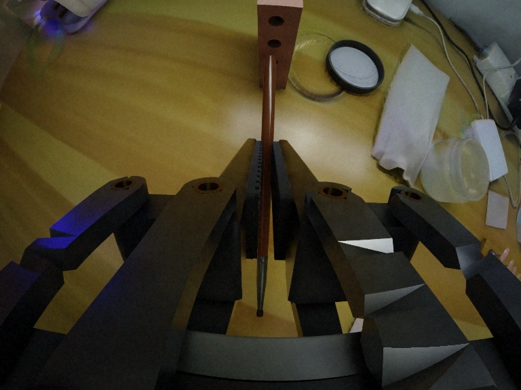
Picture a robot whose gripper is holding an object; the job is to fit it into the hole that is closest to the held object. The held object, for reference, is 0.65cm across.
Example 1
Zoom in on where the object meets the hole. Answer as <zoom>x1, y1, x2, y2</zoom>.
<zoom>220, 20, 320, 120</zoom>
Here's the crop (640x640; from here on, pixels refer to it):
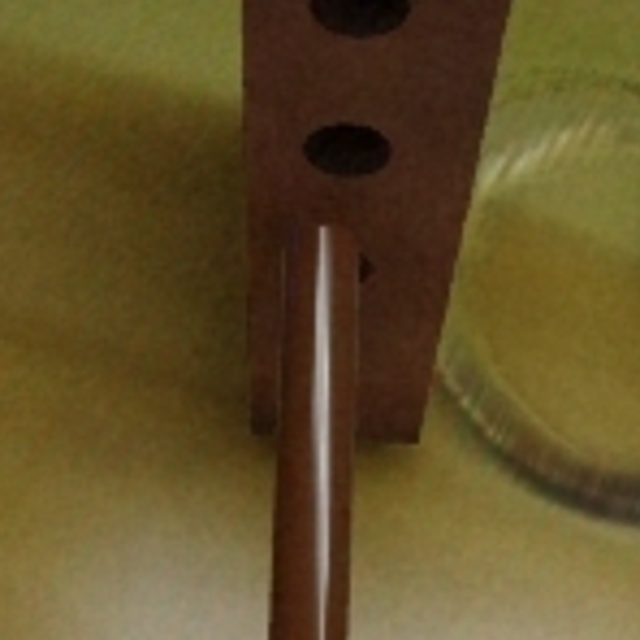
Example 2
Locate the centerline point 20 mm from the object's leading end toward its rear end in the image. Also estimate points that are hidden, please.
(315, 442)
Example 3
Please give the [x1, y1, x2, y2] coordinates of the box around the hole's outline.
[303, 123, 392, 177]
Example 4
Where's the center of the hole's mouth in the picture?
(347, 150)
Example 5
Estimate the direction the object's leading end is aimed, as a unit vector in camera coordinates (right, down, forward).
[0.04, -0.99, -0.11]
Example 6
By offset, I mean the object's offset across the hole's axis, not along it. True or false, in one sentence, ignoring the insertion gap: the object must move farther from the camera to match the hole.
False, it must not move farther from the camera.
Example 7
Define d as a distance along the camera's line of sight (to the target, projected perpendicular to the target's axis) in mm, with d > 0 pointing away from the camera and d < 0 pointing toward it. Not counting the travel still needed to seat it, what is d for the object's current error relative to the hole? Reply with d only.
2.6
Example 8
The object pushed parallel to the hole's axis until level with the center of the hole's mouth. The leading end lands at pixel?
(325, 167)
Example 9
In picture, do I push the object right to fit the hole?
Yes
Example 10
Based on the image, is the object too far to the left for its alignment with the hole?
Yes
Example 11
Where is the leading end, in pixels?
(321, 235)
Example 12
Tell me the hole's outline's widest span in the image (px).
89
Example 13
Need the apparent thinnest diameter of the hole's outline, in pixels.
53
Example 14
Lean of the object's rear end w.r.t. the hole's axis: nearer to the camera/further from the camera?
Further
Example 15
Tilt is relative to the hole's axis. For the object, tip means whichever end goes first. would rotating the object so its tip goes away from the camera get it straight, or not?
yes
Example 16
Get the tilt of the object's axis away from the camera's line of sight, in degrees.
61.4
